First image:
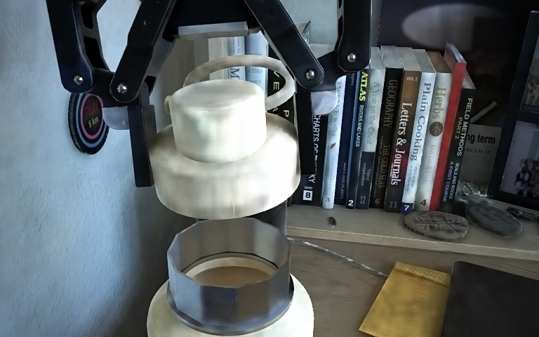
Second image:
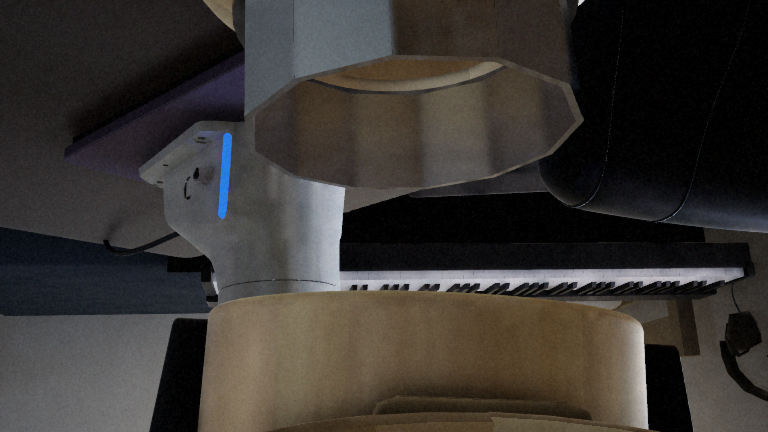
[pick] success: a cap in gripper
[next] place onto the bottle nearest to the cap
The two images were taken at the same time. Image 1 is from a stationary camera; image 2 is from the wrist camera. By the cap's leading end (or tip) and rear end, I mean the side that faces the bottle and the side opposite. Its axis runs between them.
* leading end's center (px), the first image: [229, 180]
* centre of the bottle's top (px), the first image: [230, 248]
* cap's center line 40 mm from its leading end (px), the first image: [220, 103]
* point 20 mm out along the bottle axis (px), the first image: [230, 214]
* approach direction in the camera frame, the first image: [-0.02, 0.90, 0.44]
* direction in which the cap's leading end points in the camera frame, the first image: [0.06, 0.88, 0.47]
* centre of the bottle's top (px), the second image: [412, 135]
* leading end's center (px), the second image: [422, 321]
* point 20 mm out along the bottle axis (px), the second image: [418, 237]
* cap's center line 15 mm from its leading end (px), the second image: [420, 413]
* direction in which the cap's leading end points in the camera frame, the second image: [0.04, -0.97, 0.25]
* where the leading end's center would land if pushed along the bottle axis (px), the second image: [410, 123]
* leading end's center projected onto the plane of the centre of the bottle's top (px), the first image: [230, 241]
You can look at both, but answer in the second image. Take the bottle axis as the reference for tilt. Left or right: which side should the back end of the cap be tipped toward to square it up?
Right
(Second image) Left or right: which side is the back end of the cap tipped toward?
Left
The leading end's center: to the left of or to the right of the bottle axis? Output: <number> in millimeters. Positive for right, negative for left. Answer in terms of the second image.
-0.2
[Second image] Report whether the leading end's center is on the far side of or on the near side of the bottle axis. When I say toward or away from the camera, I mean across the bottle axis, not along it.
near side
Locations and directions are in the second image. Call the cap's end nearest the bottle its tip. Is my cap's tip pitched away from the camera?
No.
